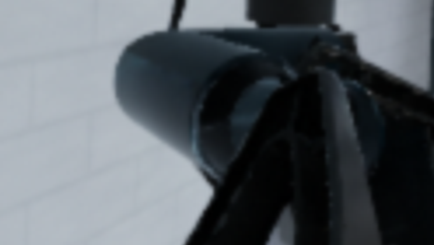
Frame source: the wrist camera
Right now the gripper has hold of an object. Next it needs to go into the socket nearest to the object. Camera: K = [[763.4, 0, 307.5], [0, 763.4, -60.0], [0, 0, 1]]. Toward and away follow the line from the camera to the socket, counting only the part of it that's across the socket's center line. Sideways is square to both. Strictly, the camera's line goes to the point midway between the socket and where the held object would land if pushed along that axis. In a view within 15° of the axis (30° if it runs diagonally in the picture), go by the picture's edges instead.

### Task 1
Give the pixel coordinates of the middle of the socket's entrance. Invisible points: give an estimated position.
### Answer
[253, 119]
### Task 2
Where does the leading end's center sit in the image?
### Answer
[268, 126]
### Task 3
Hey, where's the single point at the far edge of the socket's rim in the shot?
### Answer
[297, 140]
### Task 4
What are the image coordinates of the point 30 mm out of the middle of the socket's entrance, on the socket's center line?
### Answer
[330, 156]
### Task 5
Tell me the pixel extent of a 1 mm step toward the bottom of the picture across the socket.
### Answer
4.9
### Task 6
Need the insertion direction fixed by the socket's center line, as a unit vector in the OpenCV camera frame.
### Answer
[-0.51, -0.01, 0.86]
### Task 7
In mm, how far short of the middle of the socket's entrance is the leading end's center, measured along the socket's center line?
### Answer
3.9 mm
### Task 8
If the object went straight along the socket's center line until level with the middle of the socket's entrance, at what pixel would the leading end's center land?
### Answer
[259, 122]
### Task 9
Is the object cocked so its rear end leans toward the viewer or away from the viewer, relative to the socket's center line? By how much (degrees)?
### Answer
Away, 2°
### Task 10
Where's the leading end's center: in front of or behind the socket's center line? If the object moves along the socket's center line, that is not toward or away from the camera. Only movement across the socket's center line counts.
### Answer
Behind
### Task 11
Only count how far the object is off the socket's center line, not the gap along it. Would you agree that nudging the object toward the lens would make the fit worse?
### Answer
No
